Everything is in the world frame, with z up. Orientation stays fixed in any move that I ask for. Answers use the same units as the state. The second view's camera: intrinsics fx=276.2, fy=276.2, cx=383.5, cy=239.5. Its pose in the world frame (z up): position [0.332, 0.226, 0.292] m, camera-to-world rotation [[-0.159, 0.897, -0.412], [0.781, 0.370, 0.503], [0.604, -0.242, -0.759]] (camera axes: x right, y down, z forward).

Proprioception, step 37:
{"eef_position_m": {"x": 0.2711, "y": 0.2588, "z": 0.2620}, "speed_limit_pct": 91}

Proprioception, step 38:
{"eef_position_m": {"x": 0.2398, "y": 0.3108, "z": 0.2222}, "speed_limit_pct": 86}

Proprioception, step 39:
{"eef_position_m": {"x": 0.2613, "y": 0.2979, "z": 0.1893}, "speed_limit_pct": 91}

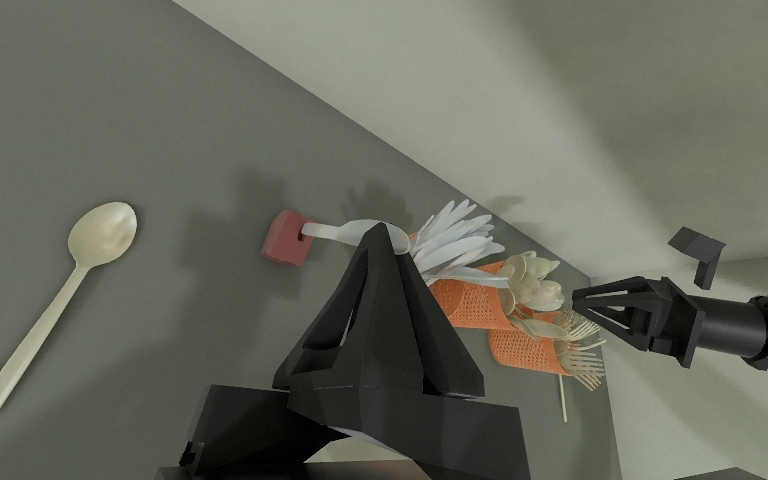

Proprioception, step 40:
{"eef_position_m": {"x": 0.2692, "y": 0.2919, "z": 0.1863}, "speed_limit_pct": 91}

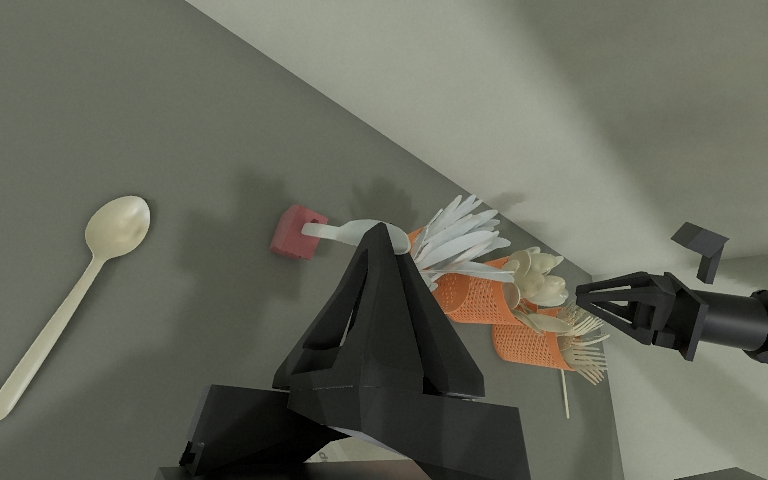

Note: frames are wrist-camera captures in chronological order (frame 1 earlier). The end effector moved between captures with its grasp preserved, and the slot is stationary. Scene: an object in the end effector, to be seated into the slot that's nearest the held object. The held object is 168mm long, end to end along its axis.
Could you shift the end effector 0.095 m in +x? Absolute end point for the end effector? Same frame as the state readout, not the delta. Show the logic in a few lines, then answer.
Now at {"x": 0.2692, "y": 0.2919, "z": 0.1863}
Move by {"x": 0.0950, "y": 0.0000, "z": 0.0000}
x: 0.2692 + 0.0950 = 0.3642
y: 0.2919 + 0.0000 = 0.2919
z: 0.1863 + 0.0000 = 0.1863
Answer: {"x": 0.3642, "y": 0.2919, "z": 0.1863}

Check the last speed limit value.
91%

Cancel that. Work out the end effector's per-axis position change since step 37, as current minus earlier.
{"x": -0.0019, "y": 0.0331, "z": -0.0757}

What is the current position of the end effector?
{"x": 0.2692, "y": 0.2919, "z": 0.1863}
